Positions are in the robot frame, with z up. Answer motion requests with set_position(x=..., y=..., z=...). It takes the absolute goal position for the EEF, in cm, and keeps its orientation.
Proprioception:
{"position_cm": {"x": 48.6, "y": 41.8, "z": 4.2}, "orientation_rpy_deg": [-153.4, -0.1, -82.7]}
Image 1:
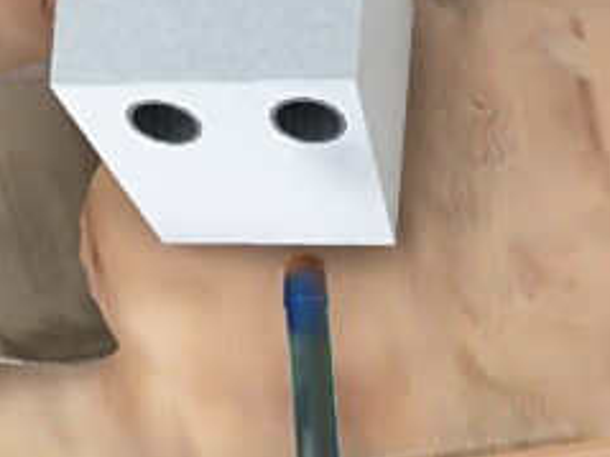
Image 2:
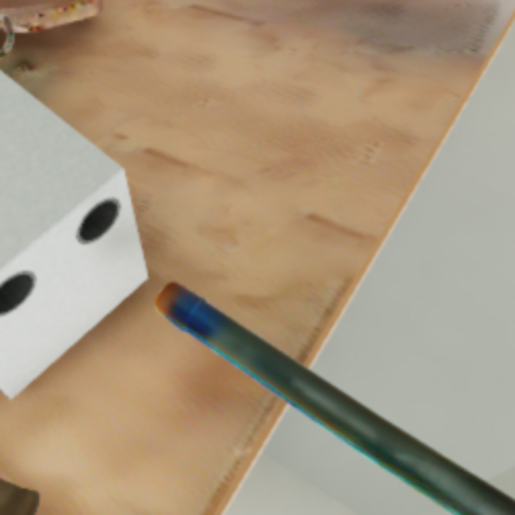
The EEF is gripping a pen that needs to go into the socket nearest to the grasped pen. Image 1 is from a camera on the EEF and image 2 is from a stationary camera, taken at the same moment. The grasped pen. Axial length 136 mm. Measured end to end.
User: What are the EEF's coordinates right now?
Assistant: {"x": 48.6, "y": 41.8, "z": 4.2}
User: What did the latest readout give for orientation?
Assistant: [-153.4, -0.1, -82.7]
